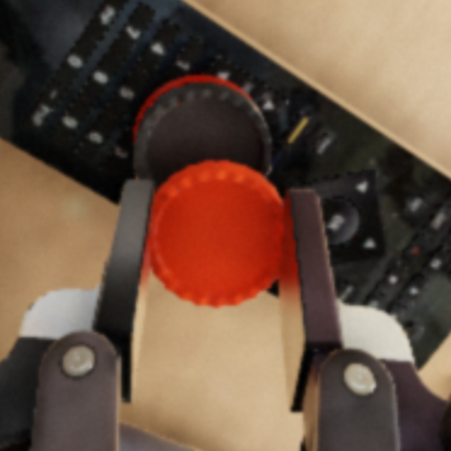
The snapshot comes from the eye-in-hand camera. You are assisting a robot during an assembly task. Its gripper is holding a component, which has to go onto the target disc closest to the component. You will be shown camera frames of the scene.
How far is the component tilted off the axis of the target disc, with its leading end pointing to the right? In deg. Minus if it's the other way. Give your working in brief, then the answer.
Leading end at (217, 226)
10 mm back along its center line: (217, 249)
If it were straight, that would be at (220, 251)
The difference has a component of 3.4 px to the left
At about 4.6 px/mm, that's 3.4 / 4.6 = 0.7 mm
Its rear end leans asin(0.7 / 10) = 4° that way, so its leading end points to the right
Answer: +4

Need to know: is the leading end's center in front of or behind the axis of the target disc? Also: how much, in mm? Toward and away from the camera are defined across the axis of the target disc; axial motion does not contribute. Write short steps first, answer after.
Leading end at (217, 226), target disc at (203, 156)
Gap along the axis ≈ 4.9 mm
Pushed straight on, it lands at (215, 216)
Its miss has a component of 60.9 px away from the viewer
Scale that way ≈ 3.86 px/mm
Offset = 60.9 / 3.86 = 15.8 mm
Answer: Behind, 15.8 mm

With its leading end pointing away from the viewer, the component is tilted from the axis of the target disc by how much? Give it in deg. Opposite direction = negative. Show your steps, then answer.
If it were straight, the component would be seen about 31° from end-on
It's seen about 27° from end-on
Its rear end leans 31 - 27 = 4° toward the viewer, so its leading end points away from the viewer
Answer: +4

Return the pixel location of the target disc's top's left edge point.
(133, 167)

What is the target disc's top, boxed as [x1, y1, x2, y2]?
[132, 89, 272, 219]

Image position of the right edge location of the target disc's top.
(273, 144)

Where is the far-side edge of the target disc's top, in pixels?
(213, 219)
